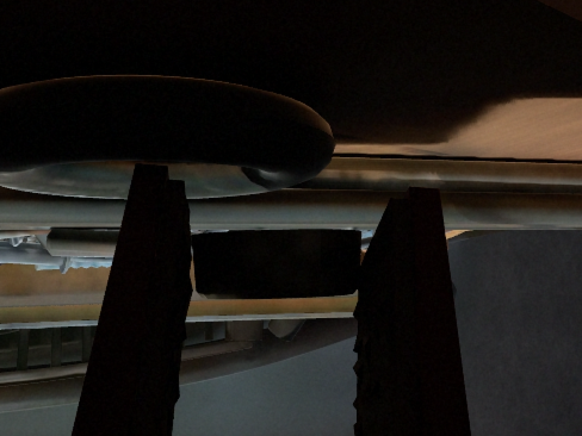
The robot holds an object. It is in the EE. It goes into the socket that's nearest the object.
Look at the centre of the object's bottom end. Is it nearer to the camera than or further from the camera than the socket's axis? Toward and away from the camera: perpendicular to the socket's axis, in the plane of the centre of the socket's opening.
Nearer
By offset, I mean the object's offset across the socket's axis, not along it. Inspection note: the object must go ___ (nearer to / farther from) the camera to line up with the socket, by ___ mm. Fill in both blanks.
Farther from, 5 mm
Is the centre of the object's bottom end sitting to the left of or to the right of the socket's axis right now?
Right
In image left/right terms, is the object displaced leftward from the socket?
No
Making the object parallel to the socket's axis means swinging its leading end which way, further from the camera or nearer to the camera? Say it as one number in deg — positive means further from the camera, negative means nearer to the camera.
1
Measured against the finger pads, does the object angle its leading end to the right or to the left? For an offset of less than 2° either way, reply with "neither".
Left
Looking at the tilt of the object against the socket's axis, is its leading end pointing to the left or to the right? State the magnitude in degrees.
0°
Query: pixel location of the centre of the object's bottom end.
(276, 233)
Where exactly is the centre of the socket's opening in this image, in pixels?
(150, 182)
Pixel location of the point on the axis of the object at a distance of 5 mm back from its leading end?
(277, 270)
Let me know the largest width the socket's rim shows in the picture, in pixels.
244 px
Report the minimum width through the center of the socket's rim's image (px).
33 px
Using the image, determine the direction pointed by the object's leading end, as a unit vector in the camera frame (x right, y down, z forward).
[-0.03, -1.00, 0.07]
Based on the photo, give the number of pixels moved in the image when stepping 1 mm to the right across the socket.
7.3
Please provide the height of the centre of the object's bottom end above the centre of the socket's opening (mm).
8 mm
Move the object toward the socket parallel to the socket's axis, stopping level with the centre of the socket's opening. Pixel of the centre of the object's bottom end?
(275, 176)
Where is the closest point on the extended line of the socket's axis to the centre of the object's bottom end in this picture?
(151, 238)
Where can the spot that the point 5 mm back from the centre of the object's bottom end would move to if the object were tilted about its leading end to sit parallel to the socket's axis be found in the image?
(277, 270)
